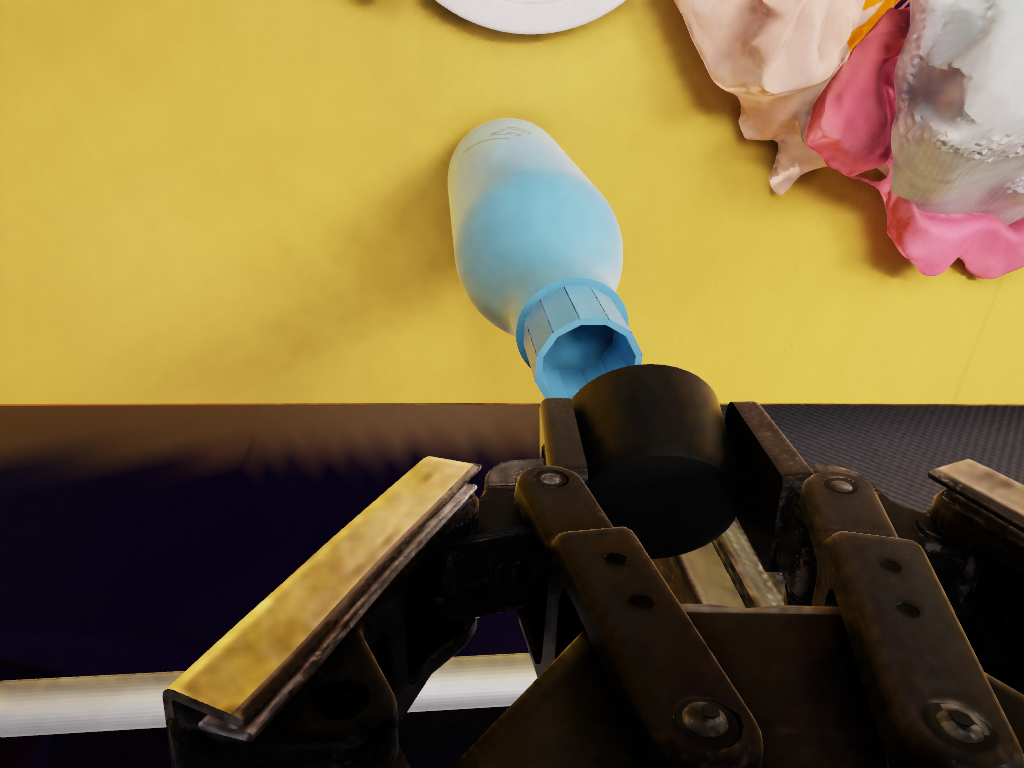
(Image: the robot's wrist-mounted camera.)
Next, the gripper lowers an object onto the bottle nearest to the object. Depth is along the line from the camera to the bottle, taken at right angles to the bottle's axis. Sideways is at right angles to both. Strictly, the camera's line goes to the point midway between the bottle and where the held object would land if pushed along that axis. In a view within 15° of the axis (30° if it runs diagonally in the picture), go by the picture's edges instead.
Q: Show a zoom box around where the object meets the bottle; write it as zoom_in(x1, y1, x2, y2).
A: zoom_in(440, 210, 800, 570)
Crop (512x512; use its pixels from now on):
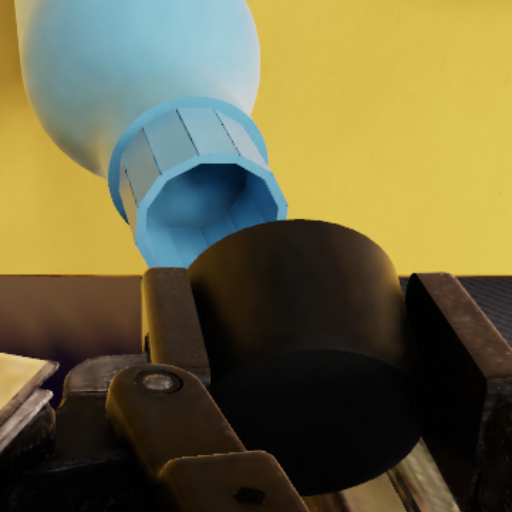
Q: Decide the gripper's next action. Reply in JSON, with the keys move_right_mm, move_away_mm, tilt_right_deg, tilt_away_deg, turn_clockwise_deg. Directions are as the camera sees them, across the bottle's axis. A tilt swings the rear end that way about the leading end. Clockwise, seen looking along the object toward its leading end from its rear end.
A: {"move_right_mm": -6.1, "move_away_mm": 2.9, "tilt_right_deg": 12, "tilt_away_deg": -10, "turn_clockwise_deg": 0}
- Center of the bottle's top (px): [211, 225]
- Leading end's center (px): [285, 301]
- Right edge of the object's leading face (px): [396, 269]
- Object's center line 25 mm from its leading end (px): [305, 420]
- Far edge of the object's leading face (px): [320, 367]
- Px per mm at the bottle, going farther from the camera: 4.3
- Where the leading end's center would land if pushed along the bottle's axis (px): [233, 200]
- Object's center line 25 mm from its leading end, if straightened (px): [331, 390]
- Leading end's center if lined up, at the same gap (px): [259, 329]
